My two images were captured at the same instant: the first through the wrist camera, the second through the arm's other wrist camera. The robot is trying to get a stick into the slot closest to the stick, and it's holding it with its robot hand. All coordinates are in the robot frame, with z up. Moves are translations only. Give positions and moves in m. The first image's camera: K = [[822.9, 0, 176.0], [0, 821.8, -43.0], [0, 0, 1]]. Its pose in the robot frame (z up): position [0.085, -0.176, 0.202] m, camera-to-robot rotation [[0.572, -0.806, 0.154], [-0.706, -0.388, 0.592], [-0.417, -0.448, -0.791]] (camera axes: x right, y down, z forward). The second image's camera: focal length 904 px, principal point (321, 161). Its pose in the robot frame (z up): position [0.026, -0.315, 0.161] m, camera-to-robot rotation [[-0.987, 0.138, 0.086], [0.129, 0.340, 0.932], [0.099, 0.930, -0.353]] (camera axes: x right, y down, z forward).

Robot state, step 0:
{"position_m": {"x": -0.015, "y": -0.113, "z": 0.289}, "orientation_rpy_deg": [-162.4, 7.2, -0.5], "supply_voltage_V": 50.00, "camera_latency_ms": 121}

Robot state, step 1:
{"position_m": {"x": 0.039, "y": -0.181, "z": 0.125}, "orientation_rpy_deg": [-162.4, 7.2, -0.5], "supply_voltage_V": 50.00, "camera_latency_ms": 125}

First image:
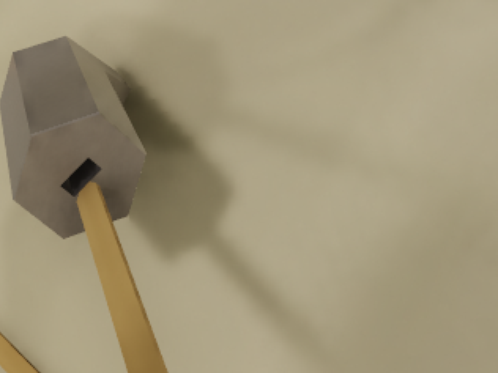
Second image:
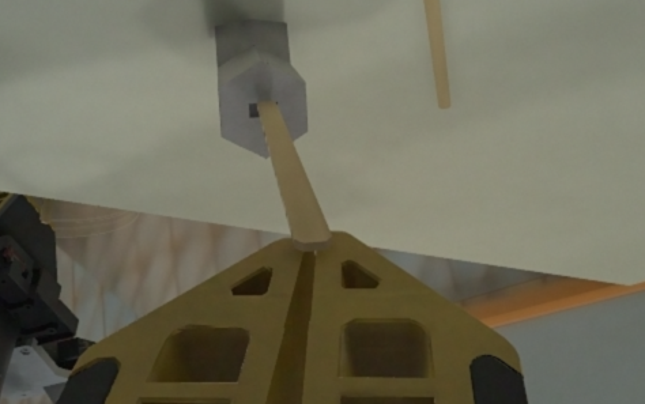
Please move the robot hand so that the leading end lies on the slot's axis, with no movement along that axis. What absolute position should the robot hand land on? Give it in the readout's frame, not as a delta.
{"x": 0.040, "y": -0.180, "z": 0.127}
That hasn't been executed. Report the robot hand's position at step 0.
{"x": -0.015, "y": -0.113, "z": 0.289}
